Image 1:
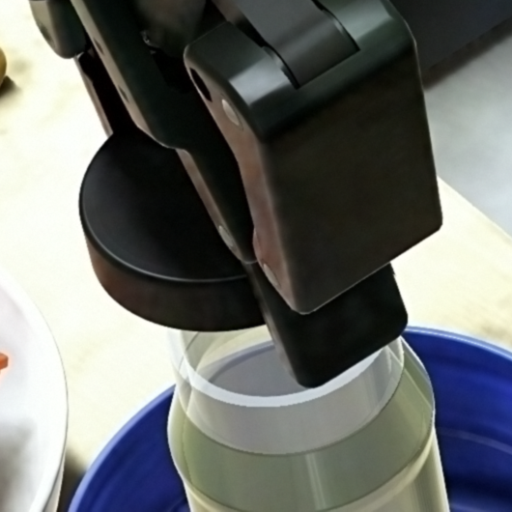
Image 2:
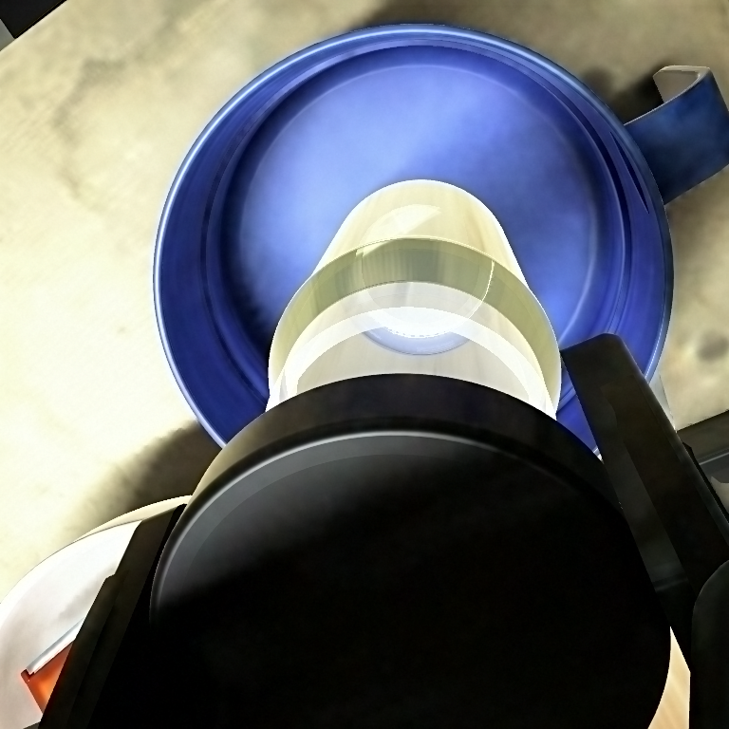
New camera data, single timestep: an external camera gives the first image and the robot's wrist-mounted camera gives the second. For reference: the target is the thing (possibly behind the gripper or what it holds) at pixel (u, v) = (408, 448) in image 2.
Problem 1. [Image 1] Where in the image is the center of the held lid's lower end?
x=234, y=227
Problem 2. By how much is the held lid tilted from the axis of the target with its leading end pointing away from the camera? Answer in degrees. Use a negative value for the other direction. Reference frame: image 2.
0
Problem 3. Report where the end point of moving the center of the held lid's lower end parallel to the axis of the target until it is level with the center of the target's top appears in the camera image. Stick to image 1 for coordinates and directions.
x=257, y=327
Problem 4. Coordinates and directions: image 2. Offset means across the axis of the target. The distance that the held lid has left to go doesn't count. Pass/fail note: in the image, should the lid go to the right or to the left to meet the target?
To the left
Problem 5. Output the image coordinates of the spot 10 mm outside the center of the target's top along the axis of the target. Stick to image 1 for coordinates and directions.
x=271, y=281
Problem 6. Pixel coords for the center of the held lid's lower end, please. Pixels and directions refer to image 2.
x=406, y=585
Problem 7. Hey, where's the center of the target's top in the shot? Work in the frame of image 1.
x=280, y=321
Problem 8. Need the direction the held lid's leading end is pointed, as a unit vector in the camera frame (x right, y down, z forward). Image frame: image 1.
[0.13, 0.73, 0.67]
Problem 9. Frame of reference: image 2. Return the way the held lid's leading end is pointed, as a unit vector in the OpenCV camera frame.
[0.09, -0.36, 0.93]
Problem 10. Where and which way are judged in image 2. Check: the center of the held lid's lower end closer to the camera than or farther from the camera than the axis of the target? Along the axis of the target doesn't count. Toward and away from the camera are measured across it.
Farther
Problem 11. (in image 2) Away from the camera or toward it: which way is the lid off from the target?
away
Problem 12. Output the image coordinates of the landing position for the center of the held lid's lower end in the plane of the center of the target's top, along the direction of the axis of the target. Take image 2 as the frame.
x=412, y=475
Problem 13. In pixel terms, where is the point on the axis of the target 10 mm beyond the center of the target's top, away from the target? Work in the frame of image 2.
x=405, y=485
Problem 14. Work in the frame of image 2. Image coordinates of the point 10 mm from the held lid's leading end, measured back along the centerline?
x=402, y=650
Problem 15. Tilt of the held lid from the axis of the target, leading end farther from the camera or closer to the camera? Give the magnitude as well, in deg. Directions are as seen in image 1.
1 degree closer
